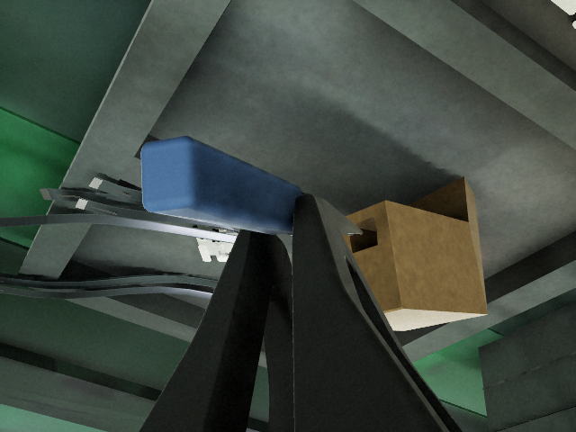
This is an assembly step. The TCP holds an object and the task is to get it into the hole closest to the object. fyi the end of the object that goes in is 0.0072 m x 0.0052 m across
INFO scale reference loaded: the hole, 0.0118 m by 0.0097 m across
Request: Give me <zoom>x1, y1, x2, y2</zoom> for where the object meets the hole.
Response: <zoom>270, 150, 420, 300</zoom>
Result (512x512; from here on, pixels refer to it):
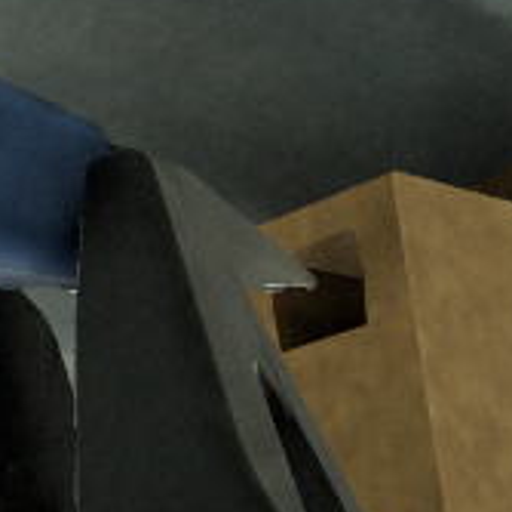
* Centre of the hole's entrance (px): [317, 291]
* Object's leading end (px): [297, 283]
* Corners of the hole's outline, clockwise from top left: [266, 260], [356, 225], [370, 323], [278, 354]
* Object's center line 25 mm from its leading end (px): [227, 260]
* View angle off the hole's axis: 41°
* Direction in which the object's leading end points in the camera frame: [0.35, 0.10, 0.93]
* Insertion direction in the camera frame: [0.74, 0.15, 0.66]
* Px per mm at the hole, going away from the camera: 7.8
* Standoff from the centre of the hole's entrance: 7.2 mm
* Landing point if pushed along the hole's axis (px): [346, 293]
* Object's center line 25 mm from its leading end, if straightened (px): [105, 245]
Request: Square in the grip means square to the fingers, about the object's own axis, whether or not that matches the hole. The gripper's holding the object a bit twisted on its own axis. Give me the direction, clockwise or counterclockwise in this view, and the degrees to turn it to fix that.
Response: Counterclockwise, 16°
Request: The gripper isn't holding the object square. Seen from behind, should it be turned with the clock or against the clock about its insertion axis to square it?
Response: It should be turned against the clock.
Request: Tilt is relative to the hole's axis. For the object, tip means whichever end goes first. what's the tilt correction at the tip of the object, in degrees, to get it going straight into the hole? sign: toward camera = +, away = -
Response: +28°
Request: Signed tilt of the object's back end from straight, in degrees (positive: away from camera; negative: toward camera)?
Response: -28°
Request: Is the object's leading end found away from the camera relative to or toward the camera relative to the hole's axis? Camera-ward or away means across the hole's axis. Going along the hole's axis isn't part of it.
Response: Toward
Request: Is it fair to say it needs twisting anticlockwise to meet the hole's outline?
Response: Yes
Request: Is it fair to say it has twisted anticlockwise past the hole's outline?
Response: No
